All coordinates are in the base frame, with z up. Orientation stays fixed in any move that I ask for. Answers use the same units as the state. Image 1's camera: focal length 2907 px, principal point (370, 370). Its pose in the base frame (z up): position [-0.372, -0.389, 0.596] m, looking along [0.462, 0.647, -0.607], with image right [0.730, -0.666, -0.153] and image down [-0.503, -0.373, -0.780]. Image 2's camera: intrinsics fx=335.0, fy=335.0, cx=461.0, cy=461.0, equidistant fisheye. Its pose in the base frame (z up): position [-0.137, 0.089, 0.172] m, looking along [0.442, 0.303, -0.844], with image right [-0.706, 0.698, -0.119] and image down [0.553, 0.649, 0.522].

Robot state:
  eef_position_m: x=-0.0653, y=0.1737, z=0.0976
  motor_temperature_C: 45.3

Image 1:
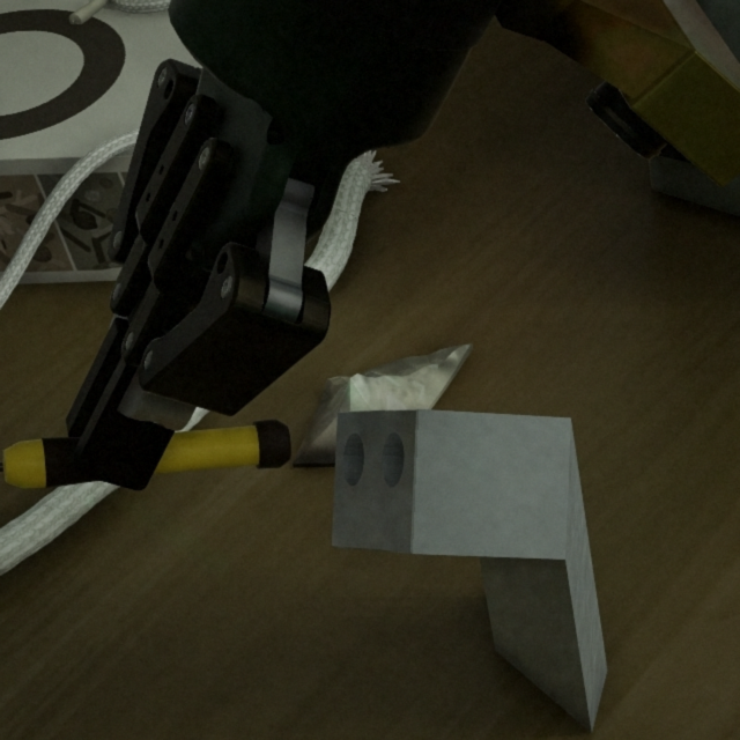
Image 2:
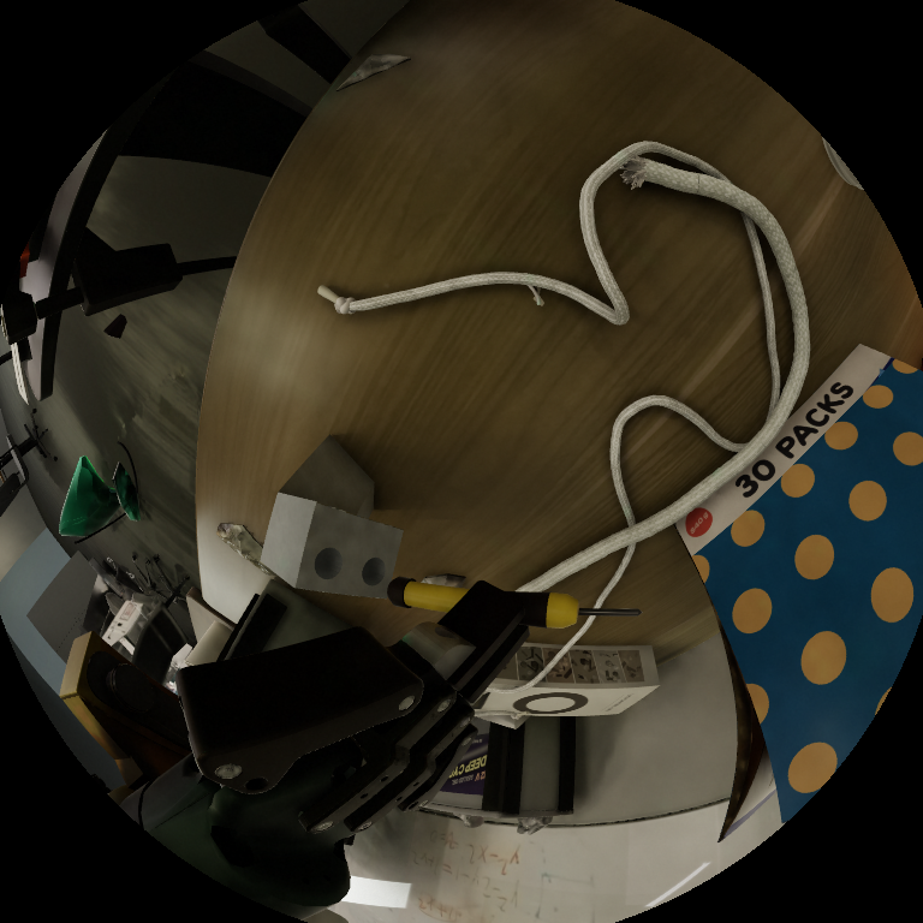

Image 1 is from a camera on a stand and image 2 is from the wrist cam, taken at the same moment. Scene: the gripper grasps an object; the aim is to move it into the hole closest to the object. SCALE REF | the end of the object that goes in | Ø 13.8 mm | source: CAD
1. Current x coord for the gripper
-0.0653 m
